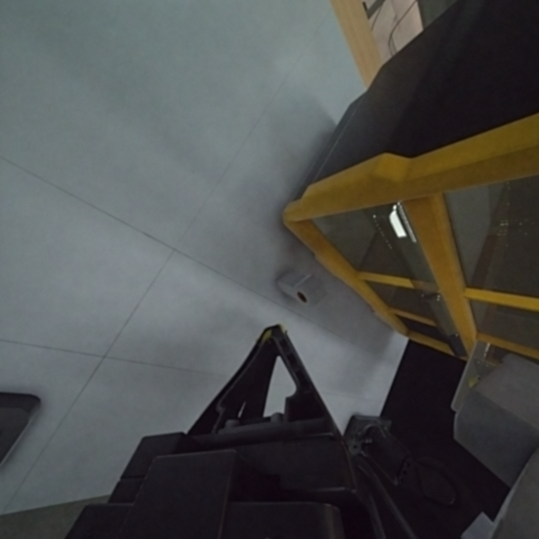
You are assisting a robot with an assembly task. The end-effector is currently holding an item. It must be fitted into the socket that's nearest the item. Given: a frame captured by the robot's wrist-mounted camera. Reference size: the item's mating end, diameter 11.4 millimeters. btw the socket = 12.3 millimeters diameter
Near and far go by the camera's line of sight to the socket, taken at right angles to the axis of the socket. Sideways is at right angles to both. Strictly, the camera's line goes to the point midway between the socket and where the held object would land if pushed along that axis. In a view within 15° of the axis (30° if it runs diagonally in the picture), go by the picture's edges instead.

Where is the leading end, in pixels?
(283, 326)
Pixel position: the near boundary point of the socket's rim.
(303, 295)
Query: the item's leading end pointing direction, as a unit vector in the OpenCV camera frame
[0.77, -0.54, 0.34]
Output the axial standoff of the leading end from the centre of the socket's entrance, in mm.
31.7
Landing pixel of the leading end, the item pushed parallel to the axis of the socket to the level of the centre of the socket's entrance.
(309, 303)
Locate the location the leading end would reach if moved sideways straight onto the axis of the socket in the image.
(276, 318)
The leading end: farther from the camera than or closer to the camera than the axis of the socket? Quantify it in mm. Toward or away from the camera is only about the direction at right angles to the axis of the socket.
4.3 mm closer
